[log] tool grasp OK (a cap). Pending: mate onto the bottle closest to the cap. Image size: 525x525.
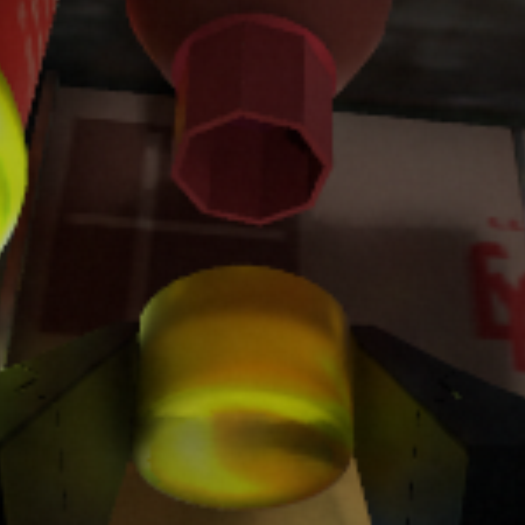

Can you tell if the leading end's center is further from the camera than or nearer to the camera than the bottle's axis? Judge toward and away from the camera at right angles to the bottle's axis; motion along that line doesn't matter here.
Further

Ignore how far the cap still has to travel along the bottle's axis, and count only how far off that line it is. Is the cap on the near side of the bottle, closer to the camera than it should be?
No
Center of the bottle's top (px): (251,170)
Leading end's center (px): (245,323)
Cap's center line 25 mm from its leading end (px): (241,454)
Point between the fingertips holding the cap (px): (254,342)
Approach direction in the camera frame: [-0.01, -0.80, 0.60]
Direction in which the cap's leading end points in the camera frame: [-0.02, -0.80, 0.60]
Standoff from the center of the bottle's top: 30.1 mm
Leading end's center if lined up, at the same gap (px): (245,305)
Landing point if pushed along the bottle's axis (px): (251,190)
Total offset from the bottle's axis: 5.0 mm
